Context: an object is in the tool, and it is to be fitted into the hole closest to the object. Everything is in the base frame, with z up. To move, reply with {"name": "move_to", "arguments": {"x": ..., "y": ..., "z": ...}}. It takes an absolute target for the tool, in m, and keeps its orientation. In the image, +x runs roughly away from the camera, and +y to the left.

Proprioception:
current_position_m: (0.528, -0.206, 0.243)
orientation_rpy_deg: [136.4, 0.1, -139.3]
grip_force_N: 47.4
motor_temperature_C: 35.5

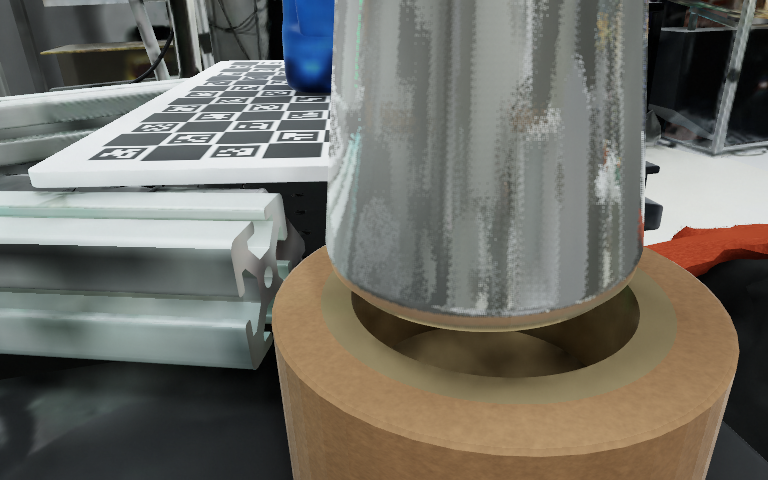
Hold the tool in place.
{"name": "move_to", "arguments": {"x": 0.528, "y": -0.206, "z": 0.243}}
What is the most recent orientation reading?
[136.4, 0.1, -139.3]
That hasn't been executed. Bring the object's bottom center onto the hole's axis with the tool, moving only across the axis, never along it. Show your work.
Now at (0.528, -0.206, 0.243)
Move by (0.006, -0.004, 0.000)
x: 0.528 + 0.006 = 0.534
y: -0.206 - 0.004 = -0.210
z: 0.243 + 0.000 = 0.243
Final answer: {"name": "move_to", "arguments": {"x": 0.534, "y": -0.210, "z": 0.243}}
